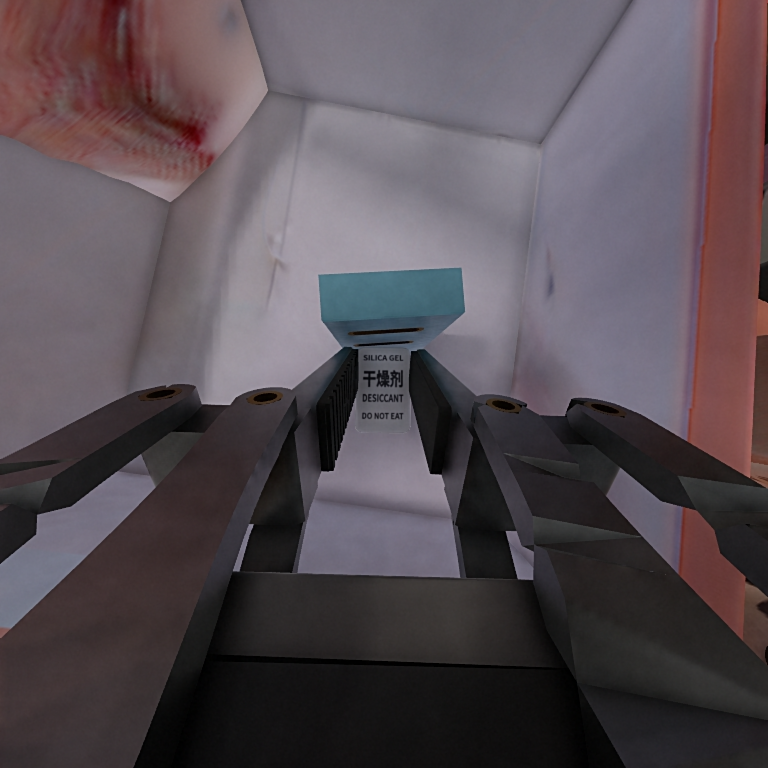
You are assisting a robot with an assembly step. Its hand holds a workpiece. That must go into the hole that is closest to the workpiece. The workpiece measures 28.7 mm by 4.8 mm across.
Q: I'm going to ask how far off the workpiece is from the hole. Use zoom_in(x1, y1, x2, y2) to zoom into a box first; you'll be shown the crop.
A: zoom_in(300, 280, 470, 450)
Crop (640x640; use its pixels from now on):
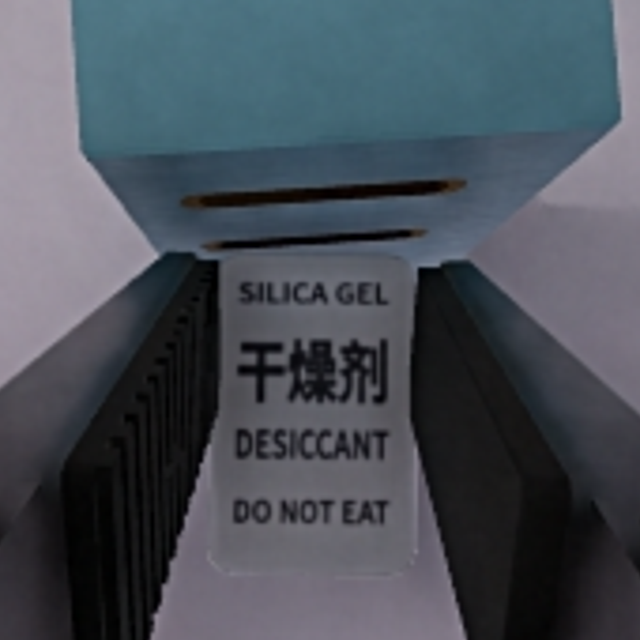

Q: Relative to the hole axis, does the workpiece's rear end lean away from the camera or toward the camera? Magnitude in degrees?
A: toward, 7 degrees

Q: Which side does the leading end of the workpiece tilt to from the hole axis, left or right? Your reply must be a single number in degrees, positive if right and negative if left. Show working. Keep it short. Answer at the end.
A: Leading end at [314, 252]
30 mm back along its center line: [312, 463]
If it were straight, that would be at [330, 462]
The difference has a component of 18.2 px left
At about 7.16 px/mm, that's 18.2 / 7.16 = 2.5 mm
Its rear end leans asin(2.5 / 30) = 5° that way, so its leading end points right
=> 5

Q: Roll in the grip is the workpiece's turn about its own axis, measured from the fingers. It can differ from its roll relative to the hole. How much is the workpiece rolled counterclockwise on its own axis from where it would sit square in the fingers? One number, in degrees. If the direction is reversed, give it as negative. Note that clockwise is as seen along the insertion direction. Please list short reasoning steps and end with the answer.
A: Across its leading end, its midline runs from [222, 251] to [407, 253]
Square in the fingers, that would run from [222, 251] to [406, 254]
So it's rolled about 1° counterclockwise
=> 1

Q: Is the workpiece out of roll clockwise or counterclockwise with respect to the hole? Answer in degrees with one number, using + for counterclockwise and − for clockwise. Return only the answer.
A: 3

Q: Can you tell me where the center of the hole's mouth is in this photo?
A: [314, 240]

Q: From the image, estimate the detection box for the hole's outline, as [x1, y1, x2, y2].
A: [214, 230, 414, 249]

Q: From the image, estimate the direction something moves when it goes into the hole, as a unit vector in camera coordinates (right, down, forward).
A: [-0.07, -1.00, 0.02]

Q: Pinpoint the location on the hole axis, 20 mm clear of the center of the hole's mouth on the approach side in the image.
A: [324, 373]

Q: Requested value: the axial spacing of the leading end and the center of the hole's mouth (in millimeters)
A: 2.9 mm

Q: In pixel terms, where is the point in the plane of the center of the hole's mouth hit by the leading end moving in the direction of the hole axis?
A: [313, 231]

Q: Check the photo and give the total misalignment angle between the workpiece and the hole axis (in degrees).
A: 8 degrees
